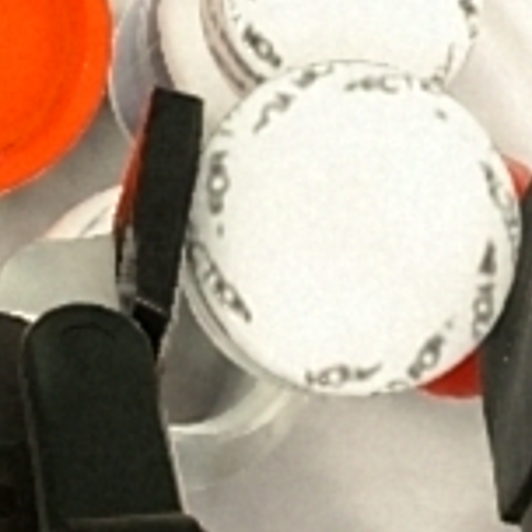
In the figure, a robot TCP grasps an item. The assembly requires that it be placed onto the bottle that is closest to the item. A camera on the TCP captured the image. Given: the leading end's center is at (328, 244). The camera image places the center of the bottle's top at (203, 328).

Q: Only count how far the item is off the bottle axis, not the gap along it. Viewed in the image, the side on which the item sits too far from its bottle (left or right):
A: Right
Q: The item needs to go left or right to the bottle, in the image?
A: Left
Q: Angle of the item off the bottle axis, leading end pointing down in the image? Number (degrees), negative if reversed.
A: 2
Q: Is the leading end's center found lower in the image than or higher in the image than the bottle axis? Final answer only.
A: higher
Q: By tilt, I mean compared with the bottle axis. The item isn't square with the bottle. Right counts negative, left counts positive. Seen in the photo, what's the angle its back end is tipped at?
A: 6°
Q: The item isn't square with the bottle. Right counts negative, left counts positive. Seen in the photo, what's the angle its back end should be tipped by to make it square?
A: -6°
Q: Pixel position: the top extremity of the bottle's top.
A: (204, 212)
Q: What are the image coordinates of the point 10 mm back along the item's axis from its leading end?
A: (344, 233)
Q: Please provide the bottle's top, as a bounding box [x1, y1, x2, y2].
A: [88, 214, 313, 444]
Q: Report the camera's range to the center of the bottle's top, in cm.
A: 21.0 cm
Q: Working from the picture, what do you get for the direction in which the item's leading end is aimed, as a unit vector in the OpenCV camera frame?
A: [-0.19, 0.13, 0.97]
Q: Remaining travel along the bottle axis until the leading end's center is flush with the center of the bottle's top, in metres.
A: Hard to tell when looking along the axis: probably 0.003 to 0.025 m. A side view would help.
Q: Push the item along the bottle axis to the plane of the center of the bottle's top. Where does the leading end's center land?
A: (286, 256)
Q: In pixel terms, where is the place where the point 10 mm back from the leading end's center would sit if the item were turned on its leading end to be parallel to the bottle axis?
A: (353, 236)
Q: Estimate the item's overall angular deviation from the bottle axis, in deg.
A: 6
